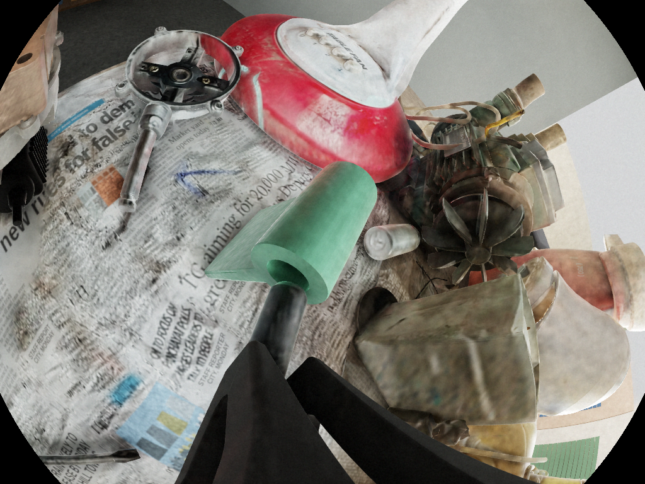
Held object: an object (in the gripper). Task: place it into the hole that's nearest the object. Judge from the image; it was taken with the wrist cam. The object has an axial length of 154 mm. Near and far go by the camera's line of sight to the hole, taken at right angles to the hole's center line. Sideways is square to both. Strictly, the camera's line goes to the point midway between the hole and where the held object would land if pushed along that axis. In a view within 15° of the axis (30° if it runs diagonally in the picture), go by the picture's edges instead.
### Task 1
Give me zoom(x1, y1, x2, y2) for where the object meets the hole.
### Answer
zoom(230, 230, 380, 380)
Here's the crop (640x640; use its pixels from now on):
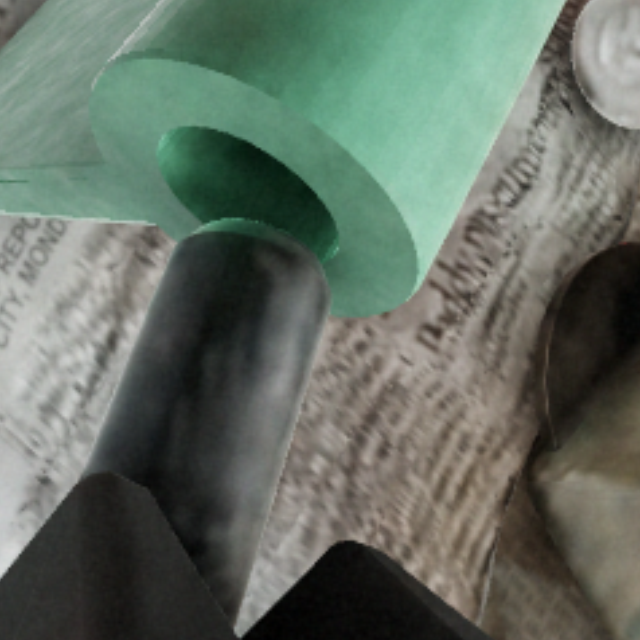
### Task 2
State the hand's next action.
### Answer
Swing the object's back end 11° to the left and 8° further from the camera, pivoting on its leading end. Move the object 3 mm to the left and 5 mm nearer to the camera. Then guide it straight in.
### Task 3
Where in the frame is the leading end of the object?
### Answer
x=258, y=258
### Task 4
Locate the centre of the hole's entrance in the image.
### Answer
x=245, y=200
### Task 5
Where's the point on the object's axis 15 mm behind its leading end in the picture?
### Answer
x=198, y=428
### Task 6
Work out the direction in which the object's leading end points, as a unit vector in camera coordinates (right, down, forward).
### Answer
[0.21, -0.68, 0.71]
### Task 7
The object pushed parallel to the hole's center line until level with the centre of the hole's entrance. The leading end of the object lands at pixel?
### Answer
x=266, y=246
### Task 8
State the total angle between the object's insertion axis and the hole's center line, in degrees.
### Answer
13°
